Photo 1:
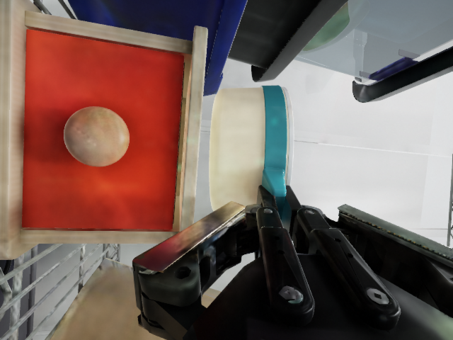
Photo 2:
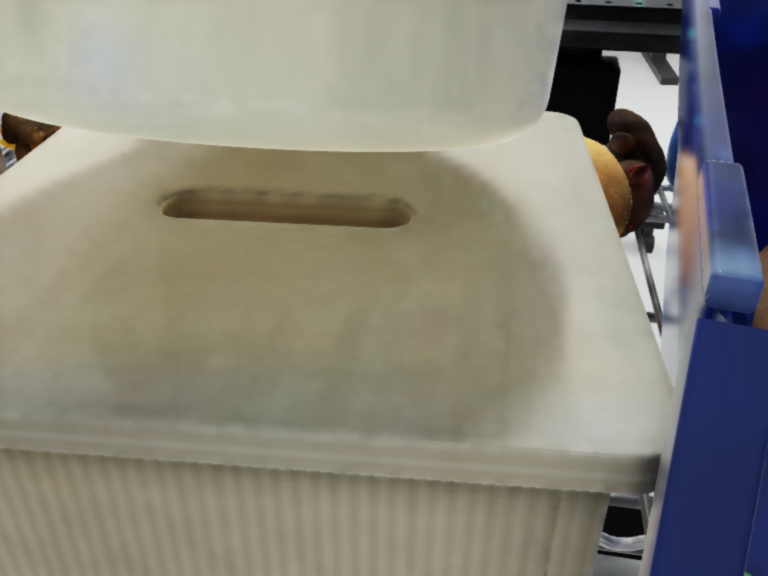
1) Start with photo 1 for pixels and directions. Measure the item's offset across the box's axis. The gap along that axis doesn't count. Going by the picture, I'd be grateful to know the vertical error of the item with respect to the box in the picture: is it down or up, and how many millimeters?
Down, 3 mm
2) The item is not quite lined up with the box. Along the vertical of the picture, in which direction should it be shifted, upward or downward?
Upward
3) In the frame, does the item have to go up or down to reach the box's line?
It has to go up in the frame.
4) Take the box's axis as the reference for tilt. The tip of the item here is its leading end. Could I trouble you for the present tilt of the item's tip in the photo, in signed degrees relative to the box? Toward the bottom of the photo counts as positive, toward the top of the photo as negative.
+3°
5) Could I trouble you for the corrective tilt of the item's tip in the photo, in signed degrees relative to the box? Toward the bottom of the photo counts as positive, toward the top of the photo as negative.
-3°
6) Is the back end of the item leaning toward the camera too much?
Yes
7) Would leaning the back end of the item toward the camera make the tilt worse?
Yes
